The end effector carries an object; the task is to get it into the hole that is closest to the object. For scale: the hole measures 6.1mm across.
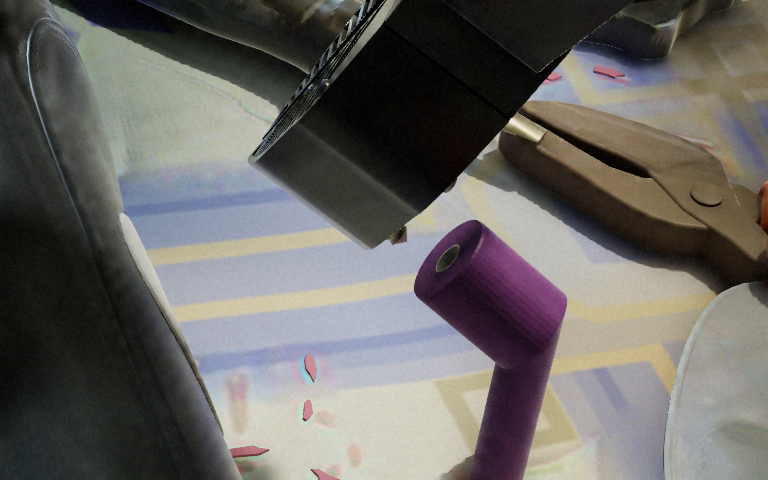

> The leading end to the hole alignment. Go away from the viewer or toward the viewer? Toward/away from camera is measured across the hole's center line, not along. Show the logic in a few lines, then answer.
Leading end at [407, 241], hole at [447, 258]
Gap along the axis ≈ 8.1 mm
Pushed straight in, it lands at [437, 266]
Its miss has a component of 2.7 px away from the viewer
Scale that way ≈ 1.89 px/mm
Offset = 2.7 / 1.89 = 1.4 mm
Answer: toward
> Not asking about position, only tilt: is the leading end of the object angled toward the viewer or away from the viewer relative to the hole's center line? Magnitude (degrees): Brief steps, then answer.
If it were straight, the object would be seen about 70° from end-on
It's seen about 77° from end-on
Its tail end leans 77 - 70 = 7° away from the viewer, so its leading end points toward the viewer
Answer: 7 degrees toward
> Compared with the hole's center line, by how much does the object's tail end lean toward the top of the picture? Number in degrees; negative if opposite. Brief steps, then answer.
Leading end at [407, 241]
10 mm back along its center line: [366, 211]
If it were straight, that would be at [369, 210]
The difference has a component of 2.6 px toward the bottom of the picture
At about 5.23 px/mm, that's 2.6 / 5.23 = 0.5 mm
Its tail end leans asin(0.5 / 10) = 3° that way, so its leading end points toward the top of the picture
Answer: -3
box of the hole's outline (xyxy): [436, 245, 458, 270]
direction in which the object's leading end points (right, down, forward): [0.78, 0.59, 0.22]
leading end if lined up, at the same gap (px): [417, 233]
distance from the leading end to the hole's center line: 3.0 mm
